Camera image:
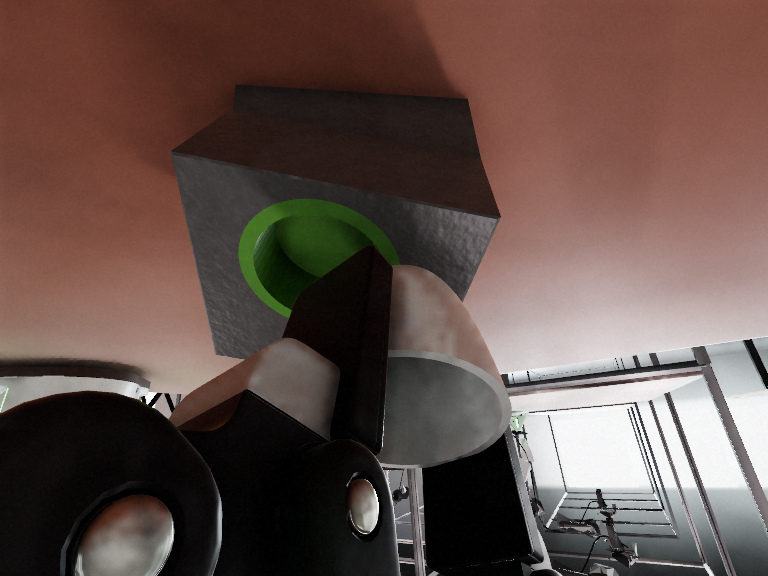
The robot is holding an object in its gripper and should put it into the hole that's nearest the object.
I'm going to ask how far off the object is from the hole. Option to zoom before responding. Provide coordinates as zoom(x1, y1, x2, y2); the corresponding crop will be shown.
zoom(230, 0, 700, 470)
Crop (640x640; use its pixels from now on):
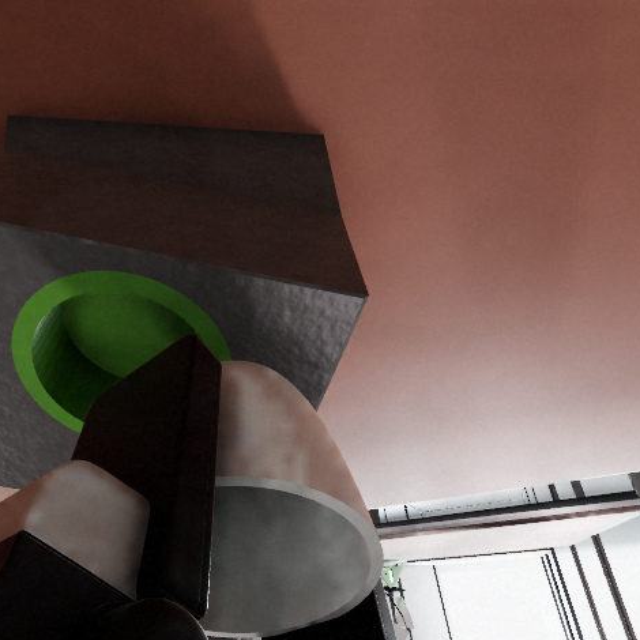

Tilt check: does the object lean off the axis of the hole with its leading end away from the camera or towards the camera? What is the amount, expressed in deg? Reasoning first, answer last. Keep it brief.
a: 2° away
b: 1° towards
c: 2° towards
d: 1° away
Leading end at (234, 412)
30 mm back along its center line: (235, 537)
If it were straight, that would be at (228, 540)
The difference has a component of 4.1 px towards the camera
At about 3.62 px/mm, that's 4.1 / 3.62 = 1.1 mm
Its back end leans asin(1.1 / 30) = 2° that way, so its leading end points away from the camera
Answer: a

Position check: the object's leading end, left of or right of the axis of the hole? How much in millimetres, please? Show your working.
Leading end at (234, 412), hole at (122, 372)
Gap along the axis ≈ 12.3 mm
Pushed straight in, it lands at (236, 375)
Its miss has a component of 112.1 px right
Scale that way ≈ 4.39 px/mm
Offset = 112.1 / 4.39 = 25.5 mm
Answer: 25.5 mm right

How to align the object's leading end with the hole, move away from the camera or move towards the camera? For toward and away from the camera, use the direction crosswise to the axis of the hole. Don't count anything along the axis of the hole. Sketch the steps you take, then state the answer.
Leading end at (234, 412), hole at (122, 372)
Gap along the axis ≈ 12.3 mm
Pushed straight in, it lands at (236, 375)
Its miss has a component of 18.6 px towards the camera
Scale that way ≈ 3.39 px/mm
Offset = 18.6 / 3.39 = 5.5 mm
Answer: Away

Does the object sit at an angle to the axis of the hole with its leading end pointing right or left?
Left

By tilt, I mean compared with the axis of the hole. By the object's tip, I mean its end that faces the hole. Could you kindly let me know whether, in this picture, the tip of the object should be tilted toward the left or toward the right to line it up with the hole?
The tip should be tilted toward the right.
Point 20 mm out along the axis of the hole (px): (102, 434)
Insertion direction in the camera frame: [0.07, -0.65, 0.75]
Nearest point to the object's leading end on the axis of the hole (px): (110, 408)
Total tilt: 3°
